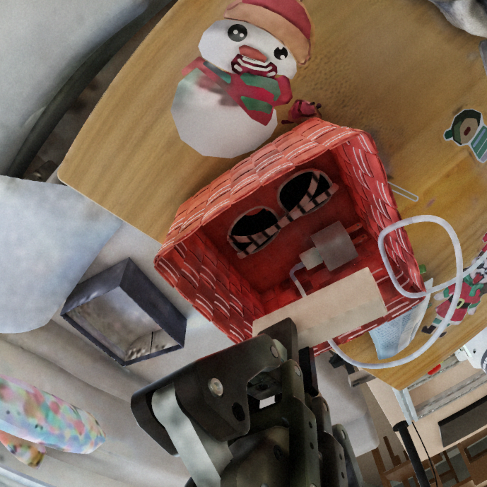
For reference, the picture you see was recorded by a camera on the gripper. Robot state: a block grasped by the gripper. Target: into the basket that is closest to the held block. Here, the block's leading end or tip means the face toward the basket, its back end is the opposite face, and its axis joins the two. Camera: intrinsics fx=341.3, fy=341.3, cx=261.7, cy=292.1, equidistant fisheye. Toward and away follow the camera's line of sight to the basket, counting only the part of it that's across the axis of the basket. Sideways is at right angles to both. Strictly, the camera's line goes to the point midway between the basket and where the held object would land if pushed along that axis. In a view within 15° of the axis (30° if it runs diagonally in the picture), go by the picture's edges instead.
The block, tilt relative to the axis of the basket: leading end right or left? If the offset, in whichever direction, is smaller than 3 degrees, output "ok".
right

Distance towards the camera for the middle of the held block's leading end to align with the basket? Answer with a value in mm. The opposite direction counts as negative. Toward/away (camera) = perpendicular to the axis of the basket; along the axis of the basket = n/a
8.7

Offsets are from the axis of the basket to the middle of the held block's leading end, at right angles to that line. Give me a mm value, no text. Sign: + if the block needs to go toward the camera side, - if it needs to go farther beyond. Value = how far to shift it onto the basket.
8.7

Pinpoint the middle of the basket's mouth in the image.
[306, 274]

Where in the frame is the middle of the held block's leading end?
[313, 303]

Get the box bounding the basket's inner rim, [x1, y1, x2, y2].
[154, 129, 419, 369]

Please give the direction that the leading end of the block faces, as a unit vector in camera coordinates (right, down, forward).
[-0.01, -0.65, 0.76]

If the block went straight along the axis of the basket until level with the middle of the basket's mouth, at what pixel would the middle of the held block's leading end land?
[306, 285]

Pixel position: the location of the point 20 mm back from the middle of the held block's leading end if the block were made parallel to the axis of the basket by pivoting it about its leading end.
[322, 327]
